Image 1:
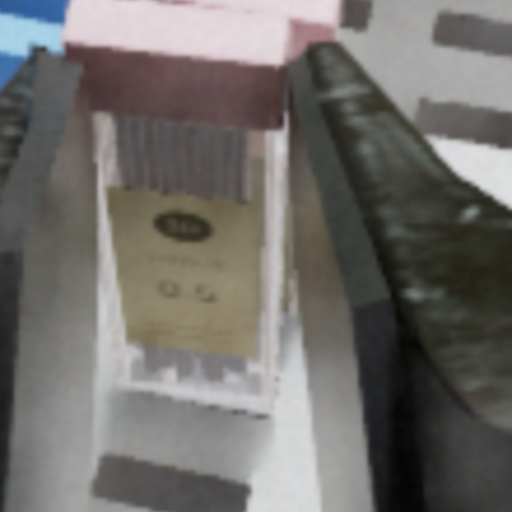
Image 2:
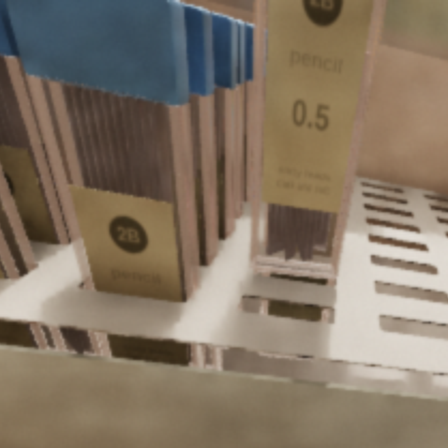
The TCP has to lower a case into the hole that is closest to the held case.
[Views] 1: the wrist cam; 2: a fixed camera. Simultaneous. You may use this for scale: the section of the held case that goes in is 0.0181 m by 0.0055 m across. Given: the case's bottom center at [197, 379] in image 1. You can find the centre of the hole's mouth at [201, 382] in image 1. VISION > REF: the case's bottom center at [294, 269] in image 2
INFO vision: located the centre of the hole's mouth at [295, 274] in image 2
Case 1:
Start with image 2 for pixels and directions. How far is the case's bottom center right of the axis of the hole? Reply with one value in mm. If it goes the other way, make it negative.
0
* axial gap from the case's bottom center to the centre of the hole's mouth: 1 mm
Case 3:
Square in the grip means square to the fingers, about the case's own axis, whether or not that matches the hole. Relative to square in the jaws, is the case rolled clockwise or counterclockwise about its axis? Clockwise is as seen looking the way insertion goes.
clockwise
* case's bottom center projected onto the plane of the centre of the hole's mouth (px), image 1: [197, 383]
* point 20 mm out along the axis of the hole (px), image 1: [198, 306]
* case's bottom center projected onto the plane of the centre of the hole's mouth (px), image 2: [293, 274]
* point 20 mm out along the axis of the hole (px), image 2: [305, 177]
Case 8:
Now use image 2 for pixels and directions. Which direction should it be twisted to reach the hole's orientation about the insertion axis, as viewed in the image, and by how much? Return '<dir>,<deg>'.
clockwise,5.5
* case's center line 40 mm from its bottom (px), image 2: [318, 31]
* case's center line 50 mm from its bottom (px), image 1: [185, 170]
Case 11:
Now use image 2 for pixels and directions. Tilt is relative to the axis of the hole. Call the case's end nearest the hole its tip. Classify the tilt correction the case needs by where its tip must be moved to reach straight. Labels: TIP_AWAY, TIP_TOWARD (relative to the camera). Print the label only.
TIP_TOWARD
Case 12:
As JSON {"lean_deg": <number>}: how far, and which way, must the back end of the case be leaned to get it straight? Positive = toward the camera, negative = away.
{"lean_deg": -1.7}
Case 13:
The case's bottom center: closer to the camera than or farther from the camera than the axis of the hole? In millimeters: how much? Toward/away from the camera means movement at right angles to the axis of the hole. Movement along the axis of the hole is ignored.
0 mm
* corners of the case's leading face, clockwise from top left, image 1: [124, 347], [278, 367], [272, 411], [116, 390]
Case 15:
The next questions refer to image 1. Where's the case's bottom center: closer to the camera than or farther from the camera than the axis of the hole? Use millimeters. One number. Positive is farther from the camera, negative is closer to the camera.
0
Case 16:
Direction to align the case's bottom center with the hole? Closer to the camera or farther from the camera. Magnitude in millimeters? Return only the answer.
0 mm
